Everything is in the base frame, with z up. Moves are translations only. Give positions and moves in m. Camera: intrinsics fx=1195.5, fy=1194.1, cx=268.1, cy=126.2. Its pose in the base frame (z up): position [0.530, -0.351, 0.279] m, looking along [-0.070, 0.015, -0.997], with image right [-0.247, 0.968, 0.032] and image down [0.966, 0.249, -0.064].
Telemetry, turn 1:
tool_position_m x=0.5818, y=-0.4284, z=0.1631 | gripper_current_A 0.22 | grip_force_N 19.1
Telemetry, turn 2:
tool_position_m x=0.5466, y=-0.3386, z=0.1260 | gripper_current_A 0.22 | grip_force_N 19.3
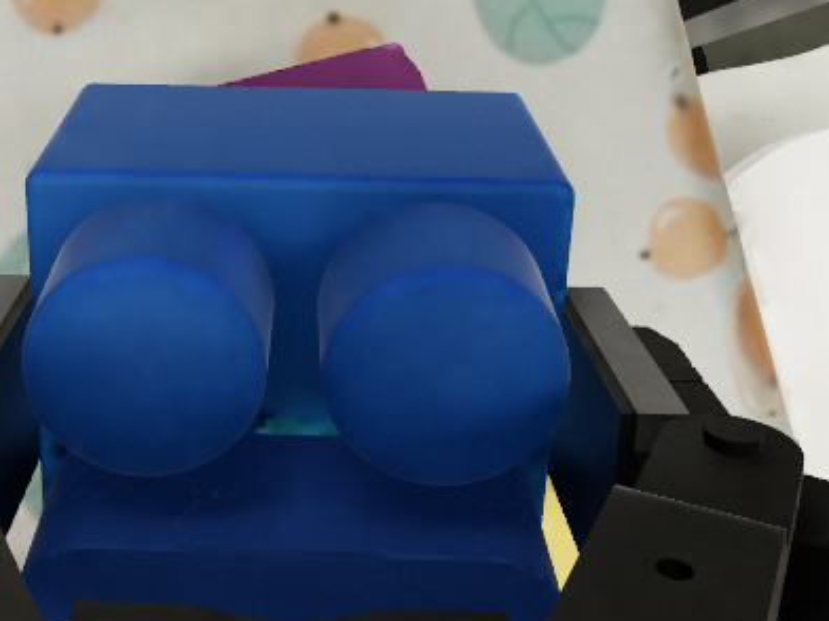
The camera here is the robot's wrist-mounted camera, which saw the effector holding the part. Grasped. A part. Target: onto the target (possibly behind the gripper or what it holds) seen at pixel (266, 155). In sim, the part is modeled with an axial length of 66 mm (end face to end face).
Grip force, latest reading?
19.3 N

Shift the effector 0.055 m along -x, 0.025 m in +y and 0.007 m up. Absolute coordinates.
x=0.4916, y=-0.3136, z=0.1330

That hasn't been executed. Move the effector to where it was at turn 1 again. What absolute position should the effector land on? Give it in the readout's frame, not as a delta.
x=0.5818, y=-0.4284, z=0.1631
